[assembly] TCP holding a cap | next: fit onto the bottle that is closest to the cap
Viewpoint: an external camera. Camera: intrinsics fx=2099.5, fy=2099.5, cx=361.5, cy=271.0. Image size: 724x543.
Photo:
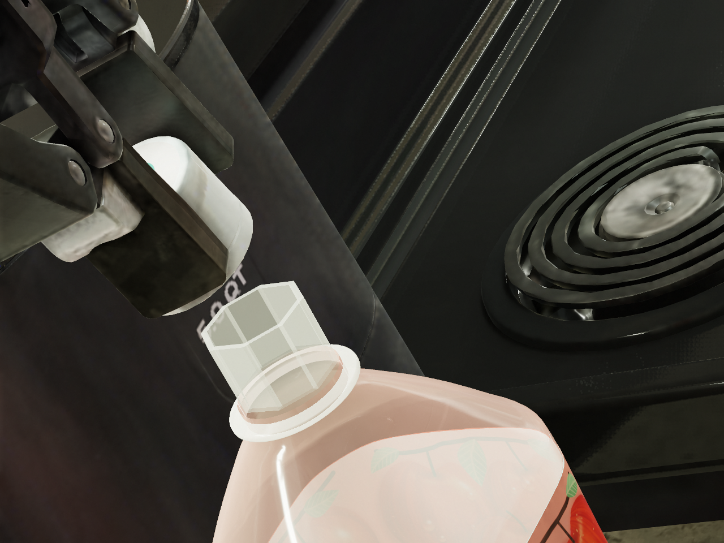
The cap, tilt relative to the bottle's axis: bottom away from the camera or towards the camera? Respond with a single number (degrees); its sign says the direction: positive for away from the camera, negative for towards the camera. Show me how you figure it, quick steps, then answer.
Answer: Bottom at [195, 258]
10 mm back along its center line: [167, 228]
If it were straight, that would be at [172, 220]
The difference has a component of 3.1 px towards the camera
At about 1.78 px/mm, that's 3.1 / 1.78 = 1.7 mm
Its rear end leans asin(1.7 / 10) = 10° that way, so its bottom points away from the camera
So: 10
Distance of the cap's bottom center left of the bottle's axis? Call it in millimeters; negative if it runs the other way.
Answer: 4.5
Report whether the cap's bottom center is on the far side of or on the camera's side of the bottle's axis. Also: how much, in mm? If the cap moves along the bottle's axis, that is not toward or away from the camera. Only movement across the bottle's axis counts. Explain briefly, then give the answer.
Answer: Bottom at [195, 258], bottle at [252, 315]
Gap along the axis ≈ 20.2 mm
Pushed straight on, it lands at [238, 332]
Its miss has a component of 8.2 px towards the camera
Scale that way ≈ 1.96 px/mm
Offset = 8.2 / 1.96 = 4.2 mm
So: 4.2 mm to the camera's side
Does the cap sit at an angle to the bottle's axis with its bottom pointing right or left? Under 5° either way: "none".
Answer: Right
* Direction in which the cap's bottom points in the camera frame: [0.54, 0.61, 0.58]
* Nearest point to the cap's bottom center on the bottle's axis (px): [209, 240]
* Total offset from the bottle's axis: 6.1 mm
